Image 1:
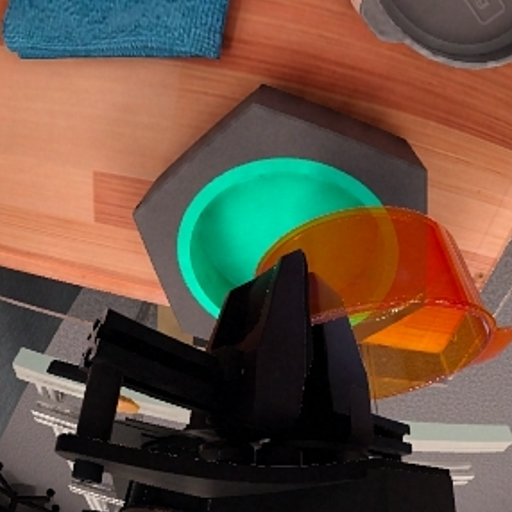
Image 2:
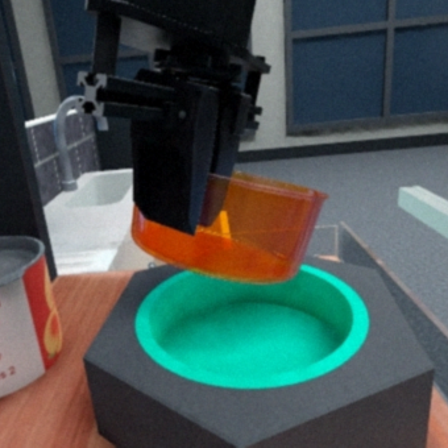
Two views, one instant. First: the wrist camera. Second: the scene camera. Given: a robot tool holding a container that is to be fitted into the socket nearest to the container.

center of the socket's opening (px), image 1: (287, 264)
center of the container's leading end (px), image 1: (356, 271)
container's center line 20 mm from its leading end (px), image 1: (364, 317)
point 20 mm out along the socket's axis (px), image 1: (285, 294)
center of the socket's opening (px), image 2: (246, 306)
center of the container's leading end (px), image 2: (212, 254)
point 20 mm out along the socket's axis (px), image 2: (244, 263)
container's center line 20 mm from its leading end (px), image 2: (222, 213)
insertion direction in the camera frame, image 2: [0.10, 0.95, 0.31]
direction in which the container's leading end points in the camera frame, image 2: [-0.21, 0.97, 0.16]
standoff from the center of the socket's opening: 14 mm
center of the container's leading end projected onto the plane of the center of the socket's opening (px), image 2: (214, 281)
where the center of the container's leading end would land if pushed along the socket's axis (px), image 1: (352, 251)
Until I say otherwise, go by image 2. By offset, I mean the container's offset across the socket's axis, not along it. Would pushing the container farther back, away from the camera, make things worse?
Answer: Yes
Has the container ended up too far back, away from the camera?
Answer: Yes
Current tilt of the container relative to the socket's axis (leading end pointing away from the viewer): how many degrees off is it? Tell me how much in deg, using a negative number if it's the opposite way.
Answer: -10
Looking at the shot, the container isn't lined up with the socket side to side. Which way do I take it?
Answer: Right
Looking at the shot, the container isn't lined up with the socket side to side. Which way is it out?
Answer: Left
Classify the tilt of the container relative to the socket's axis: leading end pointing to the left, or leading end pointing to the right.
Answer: left
